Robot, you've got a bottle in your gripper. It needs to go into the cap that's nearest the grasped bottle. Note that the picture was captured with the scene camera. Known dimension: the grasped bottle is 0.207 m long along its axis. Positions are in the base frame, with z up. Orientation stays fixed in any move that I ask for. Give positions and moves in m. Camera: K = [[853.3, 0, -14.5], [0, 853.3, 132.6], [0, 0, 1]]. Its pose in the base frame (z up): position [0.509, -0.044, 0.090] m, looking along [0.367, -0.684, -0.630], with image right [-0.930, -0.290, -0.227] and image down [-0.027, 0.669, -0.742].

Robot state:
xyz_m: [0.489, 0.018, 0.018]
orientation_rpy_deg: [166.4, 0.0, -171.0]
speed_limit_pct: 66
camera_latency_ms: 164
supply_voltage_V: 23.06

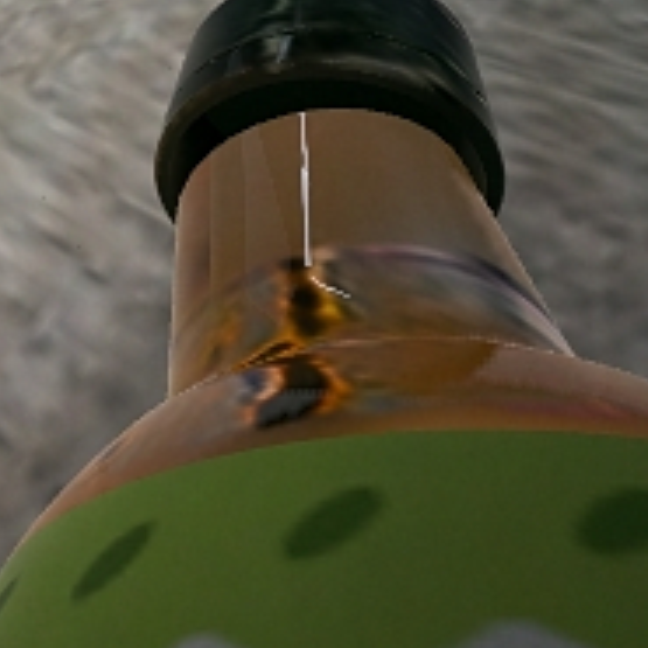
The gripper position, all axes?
[0.489, 0.018, 0.018]

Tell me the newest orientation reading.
[166.4, 0.0, -171.0]

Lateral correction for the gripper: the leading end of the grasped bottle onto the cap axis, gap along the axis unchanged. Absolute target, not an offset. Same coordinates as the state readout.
[0.489, 0.018, 0.018]

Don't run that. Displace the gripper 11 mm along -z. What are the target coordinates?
[0.489, 0.018, 0.007]
